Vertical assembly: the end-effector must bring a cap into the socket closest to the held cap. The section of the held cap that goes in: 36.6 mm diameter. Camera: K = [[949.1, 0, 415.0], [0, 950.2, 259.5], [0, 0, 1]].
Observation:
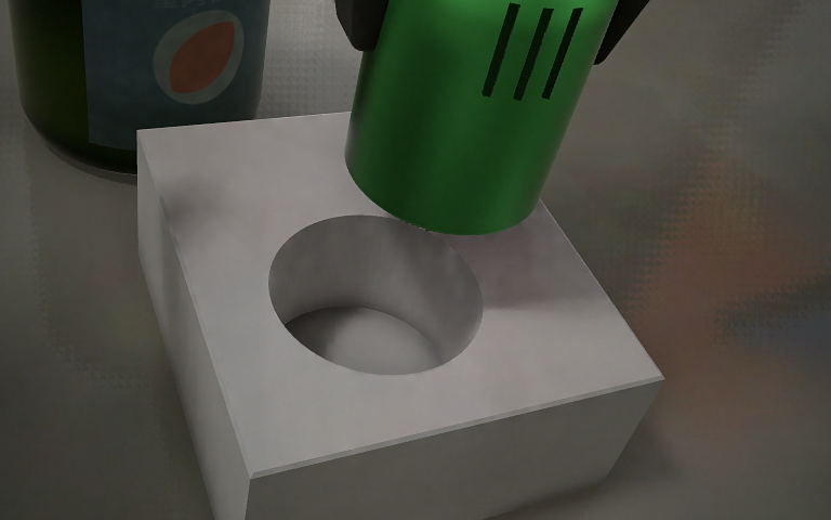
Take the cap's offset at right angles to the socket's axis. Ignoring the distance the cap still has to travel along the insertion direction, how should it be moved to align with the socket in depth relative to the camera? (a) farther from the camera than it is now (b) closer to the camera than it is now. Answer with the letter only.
b

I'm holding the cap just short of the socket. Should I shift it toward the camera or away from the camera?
I should shift it toward the camera.

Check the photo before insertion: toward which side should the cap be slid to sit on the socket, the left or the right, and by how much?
The left, 6.0 mm

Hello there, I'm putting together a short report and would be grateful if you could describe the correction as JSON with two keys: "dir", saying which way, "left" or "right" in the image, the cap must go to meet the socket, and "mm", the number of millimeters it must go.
{"dir": "left", "mm": 6.0}
